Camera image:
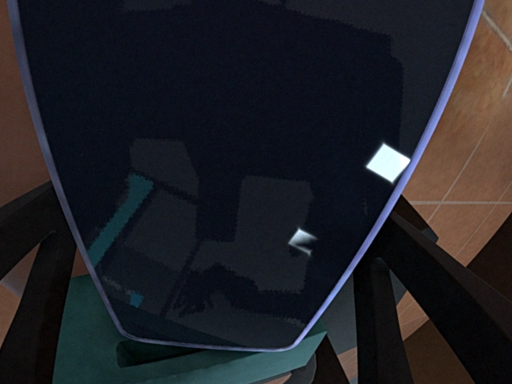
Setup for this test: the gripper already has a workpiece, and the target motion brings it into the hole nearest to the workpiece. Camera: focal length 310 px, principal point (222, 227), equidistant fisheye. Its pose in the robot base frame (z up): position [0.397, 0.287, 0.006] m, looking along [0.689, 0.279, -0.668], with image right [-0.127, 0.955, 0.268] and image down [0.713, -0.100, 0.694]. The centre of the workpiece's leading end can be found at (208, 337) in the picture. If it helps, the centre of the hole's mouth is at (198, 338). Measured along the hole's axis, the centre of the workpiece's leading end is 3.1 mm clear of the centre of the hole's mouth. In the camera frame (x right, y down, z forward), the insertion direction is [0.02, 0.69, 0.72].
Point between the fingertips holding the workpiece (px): (220, 203)
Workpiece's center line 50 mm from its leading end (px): (214, 278)
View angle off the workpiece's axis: 22°
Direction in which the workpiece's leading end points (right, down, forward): [-0.08, 0.66, 0.74]
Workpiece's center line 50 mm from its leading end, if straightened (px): (198, 273)

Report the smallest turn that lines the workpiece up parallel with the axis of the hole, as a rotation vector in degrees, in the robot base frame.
[0, -3, 5]

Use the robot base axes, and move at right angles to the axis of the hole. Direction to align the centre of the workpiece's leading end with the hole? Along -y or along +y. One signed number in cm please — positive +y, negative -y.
-0.4

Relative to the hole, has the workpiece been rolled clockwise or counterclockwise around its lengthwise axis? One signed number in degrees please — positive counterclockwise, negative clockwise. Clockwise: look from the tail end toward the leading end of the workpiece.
-18

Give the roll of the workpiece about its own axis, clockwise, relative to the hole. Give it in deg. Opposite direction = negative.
18

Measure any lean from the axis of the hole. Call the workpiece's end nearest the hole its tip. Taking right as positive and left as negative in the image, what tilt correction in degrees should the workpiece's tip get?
5°

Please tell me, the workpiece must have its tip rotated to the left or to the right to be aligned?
To the right.

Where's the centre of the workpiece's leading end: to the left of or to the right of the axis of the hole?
Right

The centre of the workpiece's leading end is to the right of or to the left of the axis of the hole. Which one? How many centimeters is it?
Right, 0.4 cm

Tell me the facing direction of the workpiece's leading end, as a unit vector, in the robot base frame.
[1.00, 0.07, -0.06]

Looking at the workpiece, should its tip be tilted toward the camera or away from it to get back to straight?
toward

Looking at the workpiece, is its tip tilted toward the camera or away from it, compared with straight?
away

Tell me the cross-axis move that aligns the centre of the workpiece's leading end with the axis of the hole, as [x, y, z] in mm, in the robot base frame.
[0.7, -4.3, -2.0]

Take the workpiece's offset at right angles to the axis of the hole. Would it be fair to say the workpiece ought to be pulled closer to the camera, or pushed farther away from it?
pushed
